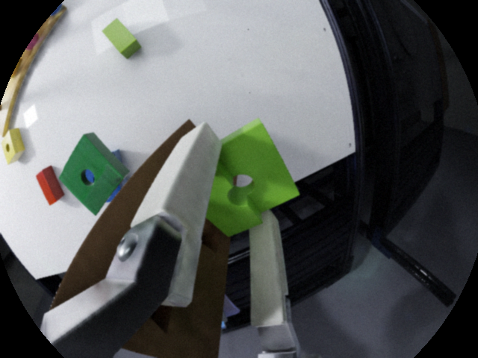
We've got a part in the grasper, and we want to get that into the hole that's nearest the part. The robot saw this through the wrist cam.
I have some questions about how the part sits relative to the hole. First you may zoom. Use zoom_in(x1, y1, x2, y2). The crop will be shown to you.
zoom_in(90, 108, 340, 358)
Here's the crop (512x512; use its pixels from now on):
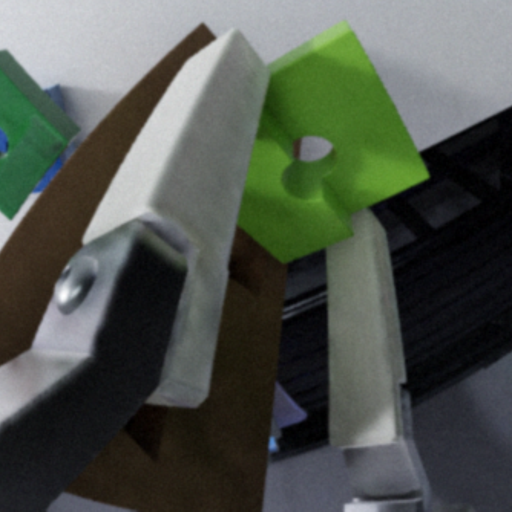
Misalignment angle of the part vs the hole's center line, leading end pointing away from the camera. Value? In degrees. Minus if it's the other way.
-6
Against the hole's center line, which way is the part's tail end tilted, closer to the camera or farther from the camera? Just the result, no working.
farther
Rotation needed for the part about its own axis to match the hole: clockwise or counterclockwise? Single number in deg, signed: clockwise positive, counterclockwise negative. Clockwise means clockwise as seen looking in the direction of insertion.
3
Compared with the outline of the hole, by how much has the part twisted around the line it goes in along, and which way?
Anticlockwise, 3°.
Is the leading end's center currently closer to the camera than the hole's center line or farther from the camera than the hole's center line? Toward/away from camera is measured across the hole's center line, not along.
farther
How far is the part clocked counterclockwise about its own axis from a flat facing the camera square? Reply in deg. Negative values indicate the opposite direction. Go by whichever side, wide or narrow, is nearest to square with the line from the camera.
35
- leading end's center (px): (234, 197)
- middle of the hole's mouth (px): (203, 226)
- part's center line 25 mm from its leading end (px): (296, 166)
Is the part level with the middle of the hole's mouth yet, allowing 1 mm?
no
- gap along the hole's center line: 10.8 mm
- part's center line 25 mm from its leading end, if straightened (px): (292, 165)
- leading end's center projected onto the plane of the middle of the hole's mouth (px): (213, 208)
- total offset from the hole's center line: 9.7 mm
